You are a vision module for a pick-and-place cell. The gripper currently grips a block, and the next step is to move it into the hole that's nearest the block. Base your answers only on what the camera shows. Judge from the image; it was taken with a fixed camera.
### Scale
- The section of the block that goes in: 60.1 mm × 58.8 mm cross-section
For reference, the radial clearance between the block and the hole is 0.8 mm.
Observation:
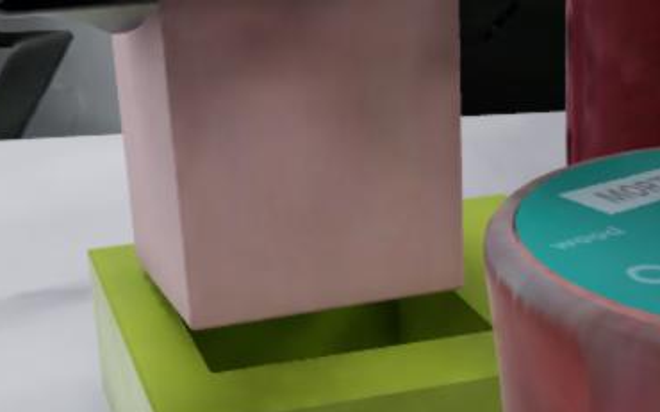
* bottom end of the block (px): (290, 273)
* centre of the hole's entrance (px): (314, 299)
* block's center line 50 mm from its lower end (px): (275, 49)
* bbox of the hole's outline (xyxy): [155, 238, 496, 375]
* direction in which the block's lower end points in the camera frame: [0.07, 0.93, 0.35]
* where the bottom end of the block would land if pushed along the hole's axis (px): (290, 293)
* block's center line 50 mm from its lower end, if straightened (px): (280, 52)
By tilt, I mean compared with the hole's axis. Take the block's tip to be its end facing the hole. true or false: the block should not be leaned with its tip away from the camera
false
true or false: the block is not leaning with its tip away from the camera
true
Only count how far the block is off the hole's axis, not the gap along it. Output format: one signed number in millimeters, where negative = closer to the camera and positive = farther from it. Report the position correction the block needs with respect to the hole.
-3.8
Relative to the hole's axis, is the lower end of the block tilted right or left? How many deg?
right, 1 degree
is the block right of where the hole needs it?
no
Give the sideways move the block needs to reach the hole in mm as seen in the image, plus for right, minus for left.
+5.2 mm
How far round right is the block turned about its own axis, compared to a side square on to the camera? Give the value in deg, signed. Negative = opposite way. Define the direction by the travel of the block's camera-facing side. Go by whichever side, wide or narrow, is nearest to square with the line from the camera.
16
